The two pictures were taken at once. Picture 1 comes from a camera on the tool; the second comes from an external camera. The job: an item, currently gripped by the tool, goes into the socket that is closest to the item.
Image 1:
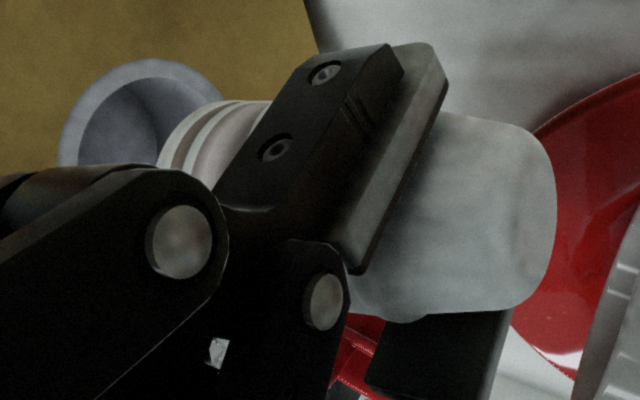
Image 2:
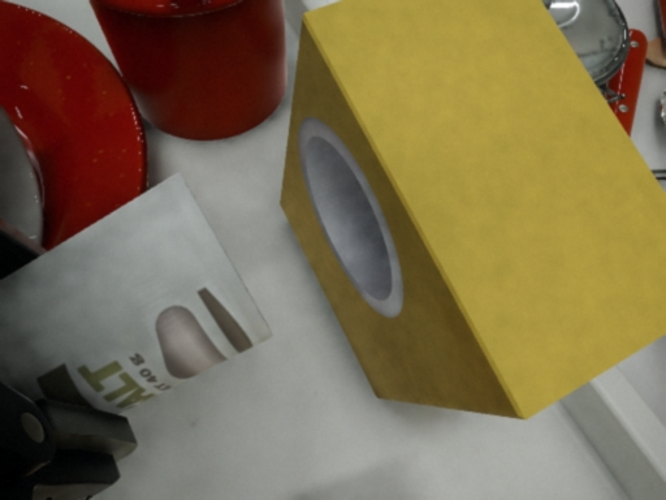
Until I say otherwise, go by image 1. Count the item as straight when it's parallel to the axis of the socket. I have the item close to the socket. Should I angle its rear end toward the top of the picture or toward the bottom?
Bottom

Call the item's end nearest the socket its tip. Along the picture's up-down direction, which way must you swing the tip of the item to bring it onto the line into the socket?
Upward

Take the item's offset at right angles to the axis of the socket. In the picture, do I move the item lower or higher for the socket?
Move it higher in the picture.
